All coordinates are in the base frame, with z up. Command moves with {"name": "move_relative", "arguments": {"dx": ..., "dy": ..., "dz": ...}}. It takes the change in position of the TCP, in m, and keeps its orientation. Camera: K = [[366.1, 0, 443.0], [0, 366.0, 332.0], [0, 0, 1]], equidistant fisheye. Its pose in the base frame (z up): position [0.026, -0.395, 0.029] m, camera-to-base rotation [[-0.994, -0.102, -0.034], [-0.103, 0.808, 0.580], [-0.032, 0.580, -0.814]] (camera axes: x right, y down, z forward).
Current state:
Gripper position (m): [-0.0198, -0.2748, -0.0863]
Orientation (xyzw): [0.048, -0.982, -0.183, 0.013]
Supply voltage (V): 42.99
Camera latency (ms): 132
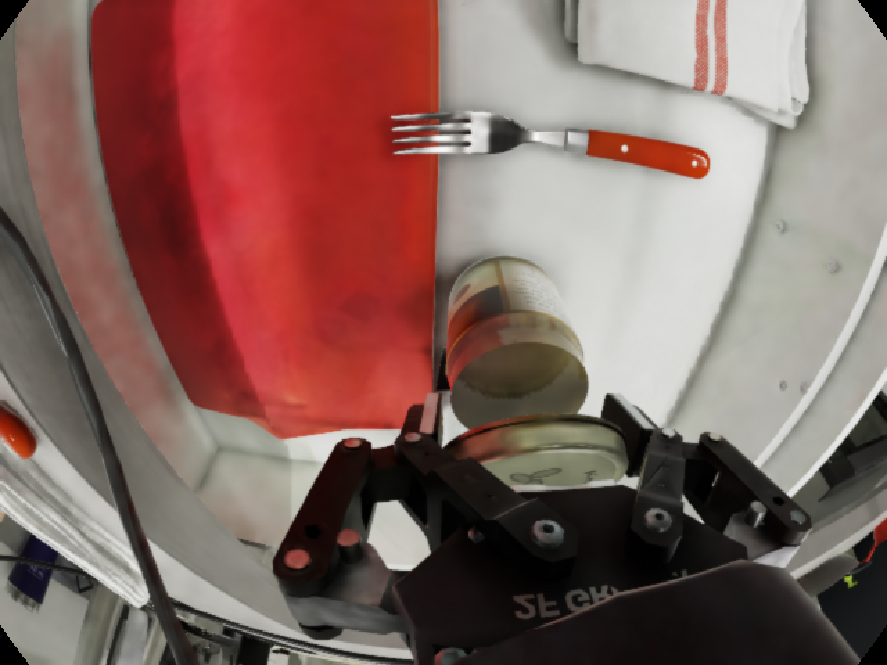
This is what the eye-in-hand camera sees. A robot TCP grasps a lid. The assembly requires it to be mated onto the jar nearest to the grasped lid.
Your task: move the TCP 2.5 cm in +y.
{"name": "move_relative", "arguments": {"dx": 0.0000, "dy": 0.0250, "dz": 0.0000}}
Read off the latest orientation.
[0.048, -0.982, -0.183, 0.013]
